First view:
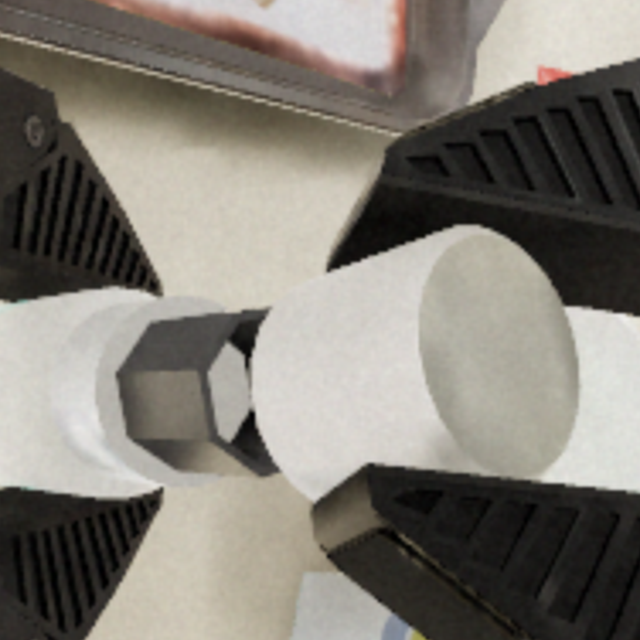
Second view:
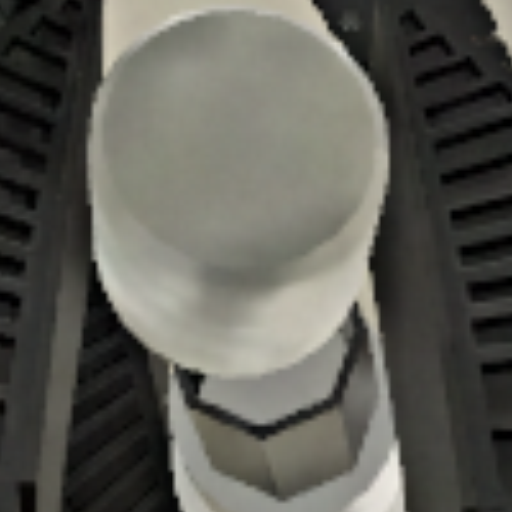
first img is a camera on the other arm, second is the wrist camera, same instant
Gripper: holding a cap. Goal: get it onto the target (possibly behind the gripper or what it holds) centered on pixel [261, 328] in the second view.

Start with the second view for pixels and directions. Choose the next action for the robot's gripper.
Swing the cap's rear end 9 deg to the left and 4 deg further from the camera, pivoting on its leading end. Move the cap 3 mm nearer to the camera. Then slide it straight on.
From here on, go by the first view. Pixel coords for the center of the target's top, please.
[277, 389]
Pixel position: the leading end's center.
[351, 393]
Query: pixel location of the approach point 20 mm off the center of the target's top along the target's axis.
[368, 387]
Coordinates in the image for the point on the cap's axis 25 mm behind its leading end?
[501, 356]
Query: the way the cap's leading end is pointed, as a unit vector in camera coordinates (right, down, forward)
[-0.77, 0.17, 0.61]
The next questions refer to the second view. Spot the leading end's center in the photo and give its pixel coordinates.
[229, 235]
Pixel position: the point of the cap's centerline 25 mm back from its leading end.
[238, 134]
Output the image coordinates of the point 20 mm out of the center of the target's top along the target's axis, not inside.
[241, 259]
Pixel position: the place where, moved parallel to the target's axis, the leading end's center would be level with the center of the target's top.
[250, 306]
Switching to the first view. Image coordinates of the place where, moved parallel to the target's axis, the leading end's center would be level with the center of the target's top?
[260, 395]
